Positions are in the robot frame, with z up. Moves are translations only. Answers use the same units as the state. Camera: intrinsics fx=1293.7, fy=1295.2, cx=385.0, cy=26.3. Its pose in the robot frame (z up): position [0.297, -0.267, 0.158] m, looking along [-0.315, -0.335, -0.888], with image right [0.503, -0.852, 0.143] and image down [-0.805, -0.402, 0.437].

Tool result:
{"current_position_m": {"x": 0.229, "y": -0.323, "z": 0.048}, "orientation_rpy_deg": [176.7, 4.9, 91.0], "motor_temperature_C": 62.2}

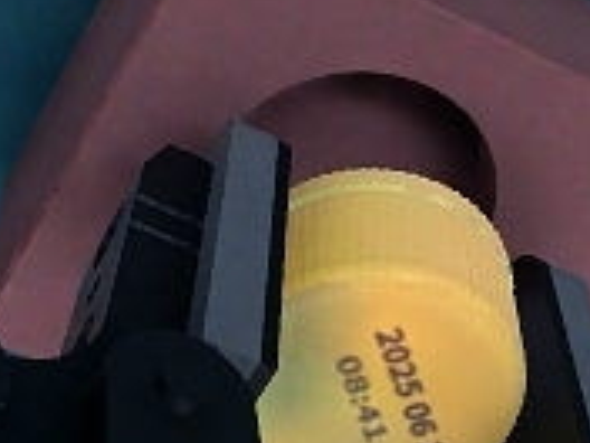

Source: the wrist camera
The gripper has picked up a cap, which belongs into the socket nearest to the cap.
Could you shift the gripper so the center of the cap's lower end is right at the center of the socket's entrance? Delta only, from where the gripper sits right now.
{"x": 0.002, "y": 0.001, "z": -0.013}
